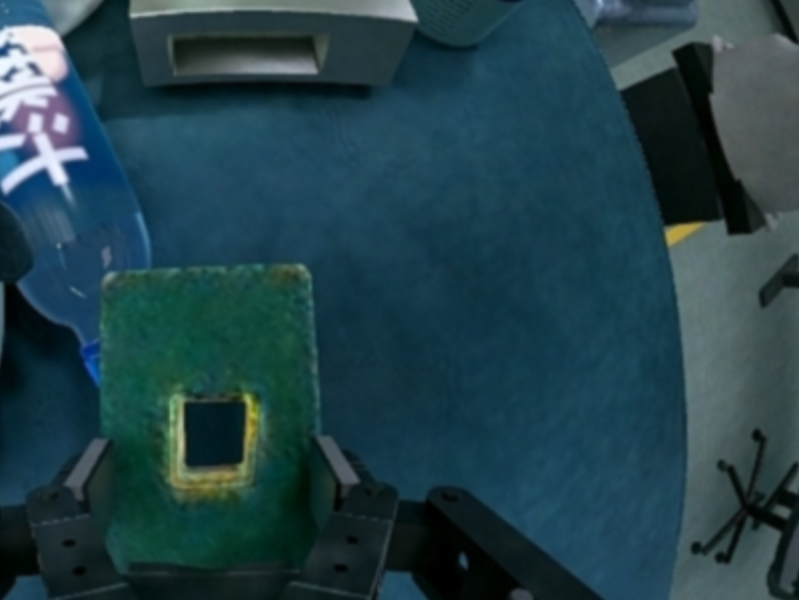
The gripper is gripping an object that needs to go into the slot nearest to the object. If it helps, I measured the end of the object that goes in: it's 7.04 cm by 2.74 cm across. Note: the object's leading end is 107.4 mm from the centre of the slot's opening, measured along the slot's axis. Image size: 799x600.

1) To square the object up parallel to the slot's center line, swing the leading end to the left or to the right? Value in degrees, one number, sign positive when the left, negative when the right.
1

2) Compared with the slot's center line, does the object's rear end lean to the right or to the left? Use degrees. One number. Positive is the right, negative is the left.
-1

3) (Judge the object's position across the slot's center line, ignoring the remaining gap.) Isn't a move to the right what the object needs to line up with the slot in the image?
Yes

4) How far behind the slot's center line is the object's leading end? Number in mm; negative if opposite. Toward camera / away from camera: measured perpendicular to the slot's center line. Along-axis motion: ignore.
-1.6

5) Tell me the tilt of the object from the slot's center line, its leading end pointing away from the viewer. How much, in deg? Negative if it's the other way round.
-5

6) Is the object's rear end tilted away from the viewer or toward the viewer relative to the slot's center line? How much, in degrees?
Away, 5°

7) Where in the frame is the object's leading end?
[206, 274]

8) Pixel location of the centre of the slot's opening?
[248, 53]

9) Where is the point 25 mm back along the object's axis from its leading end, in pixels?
[208, 345]

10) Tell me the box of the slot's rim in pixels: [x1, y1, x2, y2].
[166, 33, 331, 76]

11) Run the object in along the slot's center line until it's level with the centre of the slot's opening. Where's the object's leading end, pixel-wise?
[198, 54]

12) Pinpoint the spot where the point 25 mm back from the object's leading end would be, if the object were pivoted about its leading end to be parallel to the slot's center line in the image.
[209, 344]

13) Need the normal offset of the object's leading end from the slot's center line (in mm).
22.7 mm
